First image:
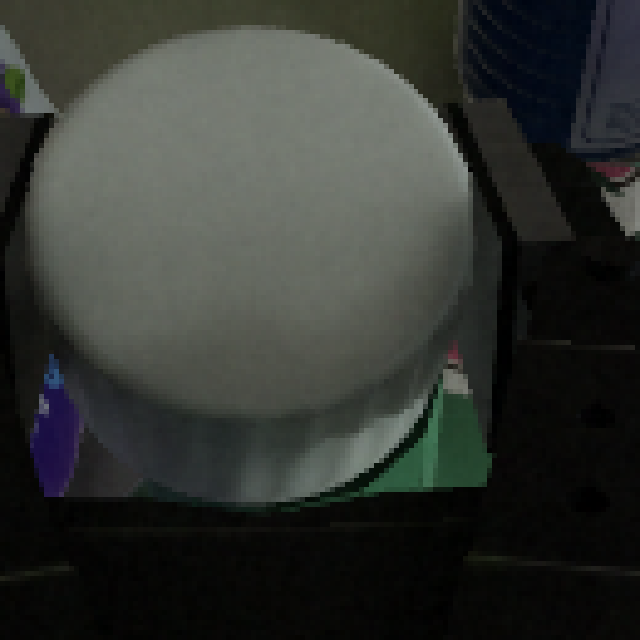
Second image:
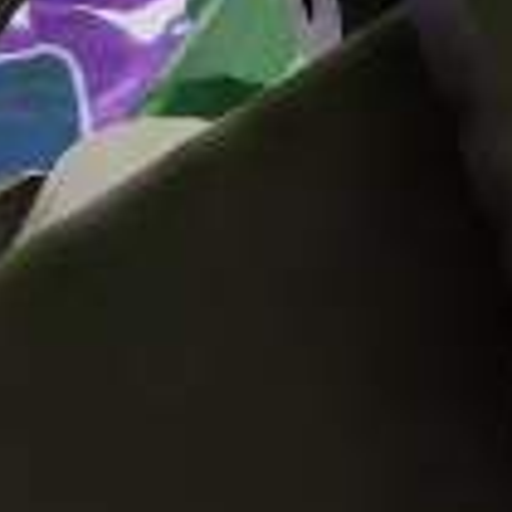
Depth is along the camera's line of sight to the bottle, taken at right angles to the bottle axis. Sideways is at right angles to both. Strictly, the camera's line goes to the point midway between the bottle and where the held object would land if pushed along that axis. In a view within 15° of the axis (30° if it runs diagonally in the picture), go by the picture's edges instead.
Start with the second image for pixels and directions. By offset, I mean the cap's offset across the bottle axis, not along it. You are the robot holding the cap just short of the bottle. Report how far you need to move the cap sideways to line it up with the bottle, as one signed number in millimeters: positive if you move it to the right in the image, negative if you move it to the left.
+2.7 mm
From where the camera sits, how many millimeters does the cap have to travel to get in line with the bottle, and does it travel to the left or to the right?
2.7 mm, to the right
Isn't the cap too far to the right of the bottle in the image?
No
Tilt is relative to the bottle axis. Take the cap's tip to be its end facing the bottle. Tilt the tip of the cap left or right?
Right
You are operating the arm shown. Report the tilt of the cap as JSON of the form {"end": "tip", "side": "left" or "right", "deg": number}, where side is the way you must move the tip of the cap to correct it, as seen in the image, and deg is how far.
{"end": "tip", "side": "right", "deg": 10}
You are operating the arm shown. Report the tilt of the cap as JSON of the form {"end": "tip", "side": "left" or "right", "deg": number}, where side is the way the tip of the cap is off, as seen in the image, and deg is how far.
{"end": "tip", "side": "left", "deg": 10}
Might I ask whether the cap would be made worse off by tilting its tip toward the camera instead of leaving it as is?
Yes
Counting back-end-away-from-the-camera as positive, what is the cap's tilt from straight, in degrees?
9 degrees
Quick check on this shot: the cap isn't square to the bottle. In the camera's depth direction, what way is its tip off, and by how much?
Toward the camera, 9°
